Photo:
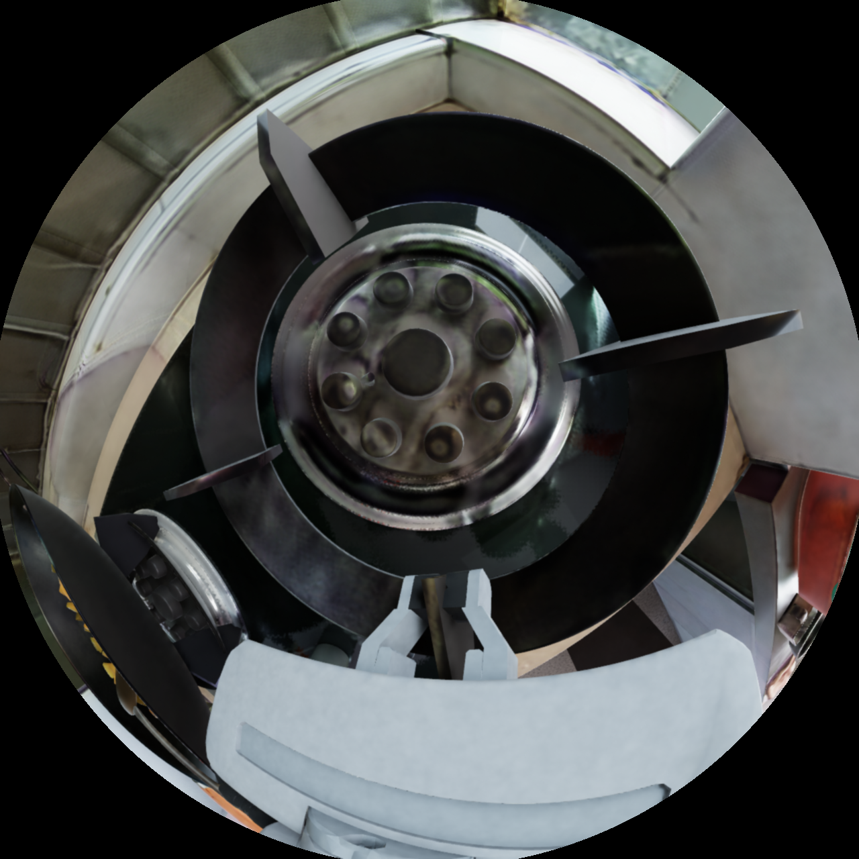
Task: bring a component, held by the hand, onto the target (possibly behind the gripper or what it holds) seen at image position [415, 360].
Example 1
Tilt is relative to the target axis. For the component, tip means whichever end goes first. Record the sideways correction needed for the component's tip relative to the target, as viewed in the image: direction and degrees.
Left, 13°
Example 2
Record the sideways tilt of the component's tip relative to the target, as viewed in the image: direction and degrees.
Right, 13°
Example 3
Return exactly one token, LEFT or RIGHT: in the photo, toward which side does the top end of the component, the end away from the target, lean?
LEFT
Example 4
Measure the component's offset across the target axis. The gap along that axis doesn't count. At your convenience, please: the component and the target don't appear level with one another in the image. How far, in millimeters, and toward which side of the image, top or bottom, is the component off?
Toward the bottom, 25.3 mm
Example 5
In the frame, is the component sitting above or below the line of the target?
Below
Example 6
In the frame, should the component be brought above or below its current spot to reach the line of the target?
Above
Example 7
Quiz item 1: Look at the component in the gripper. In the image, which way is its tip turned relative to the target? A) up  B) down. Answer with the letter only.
A
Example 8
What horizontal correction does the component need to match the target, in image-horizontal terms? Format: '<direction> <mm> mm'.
left 7.1 mm
